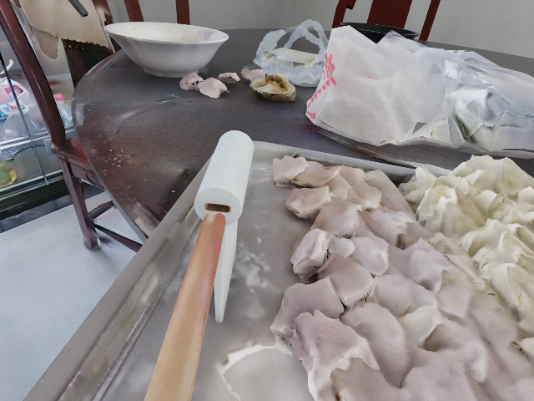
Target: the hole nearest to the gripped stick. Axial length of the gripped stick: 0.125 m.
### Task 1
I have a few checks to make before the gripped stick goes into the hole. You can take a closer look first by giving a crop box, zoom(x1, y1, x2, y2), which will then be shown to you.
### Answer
zoom(160, 160, 290, 290)
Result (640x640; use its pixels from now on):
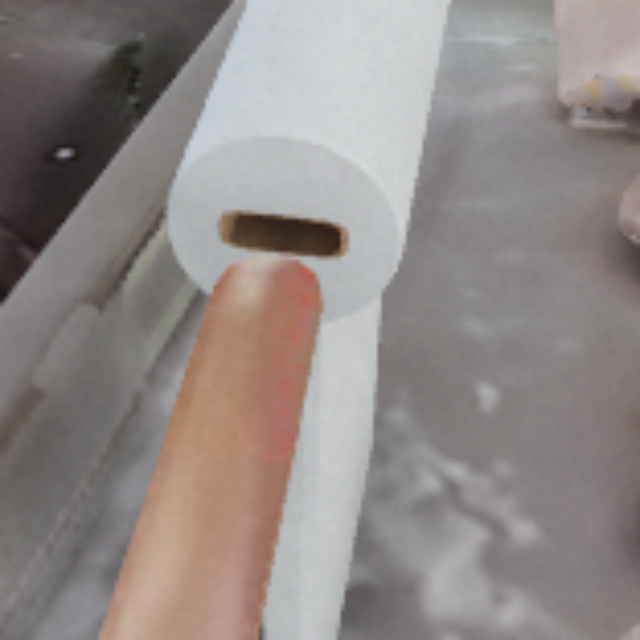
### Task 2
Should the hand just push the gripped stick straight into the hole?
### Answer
Not yet. Move the gripped stick 3.5 mm further from the camera. Then slide it straight in.
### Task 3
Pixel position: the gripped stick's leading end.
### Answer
(275, 269)
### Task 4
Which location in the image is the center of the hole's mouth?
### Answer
(283, 235)
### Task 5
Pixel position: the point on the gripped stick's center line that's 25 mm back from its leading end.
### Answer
(196, 577)
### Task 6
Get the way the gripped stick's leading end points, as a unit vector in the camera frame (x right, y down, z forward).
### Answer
[0.03, -0.59, 0.80]
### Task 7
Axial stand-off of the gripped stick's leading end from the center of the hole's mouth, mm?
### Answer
8.1 mm
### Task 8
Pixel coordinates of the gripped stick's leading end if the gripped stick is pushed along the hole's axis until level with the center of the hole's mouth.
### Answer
(296, 197)
